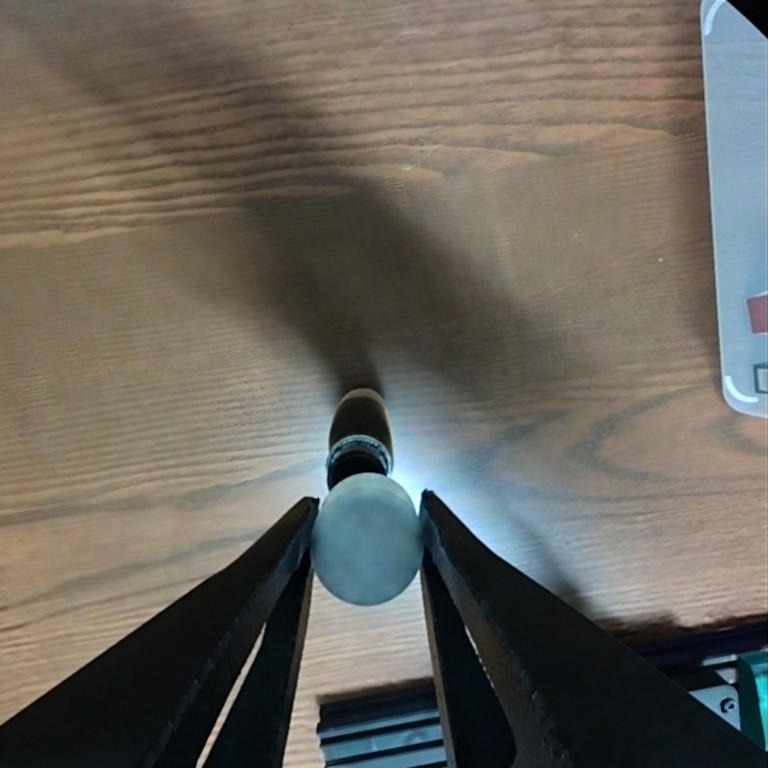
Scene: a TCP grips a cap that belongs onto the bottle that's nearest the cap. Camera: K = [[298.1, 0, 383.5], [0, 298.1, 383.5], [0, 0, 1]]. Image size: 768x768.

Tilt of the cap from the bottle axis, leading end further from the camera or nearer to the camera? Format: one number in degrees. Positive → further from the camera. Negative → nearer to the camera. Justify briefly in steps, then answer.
If it were straight, the cap would be seen about 31° from end-on
It's seen about 20° from end-on
Its tail end leans 31 - 20 = 11° nearer to the camera, so its leading end points further from the camera
Answer: 11
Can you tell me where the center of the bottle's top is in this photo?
(356, 480)
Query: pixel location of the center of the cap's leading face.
(368, 523)
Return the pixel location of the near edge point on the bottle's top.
(359, 450)
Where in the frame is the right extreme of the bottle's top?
(387, 483)
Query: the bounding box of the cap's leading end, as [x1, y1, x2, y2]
[318, 473, 417, 575]
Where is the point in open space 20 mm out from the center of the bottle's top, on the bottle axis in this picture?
(352, 506)
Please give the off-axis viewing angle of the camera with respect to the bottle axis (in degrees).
24°
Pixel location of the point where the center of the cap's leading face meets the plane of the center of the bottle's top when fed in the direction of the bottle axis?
(370, 481)
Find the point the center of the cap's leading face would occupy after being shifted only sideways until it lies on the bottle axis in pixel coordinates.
(350, 522)
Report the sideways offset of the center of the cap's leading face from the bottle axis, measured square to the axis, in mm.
5.3 mm
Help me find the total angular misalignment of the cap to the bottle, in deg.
11°
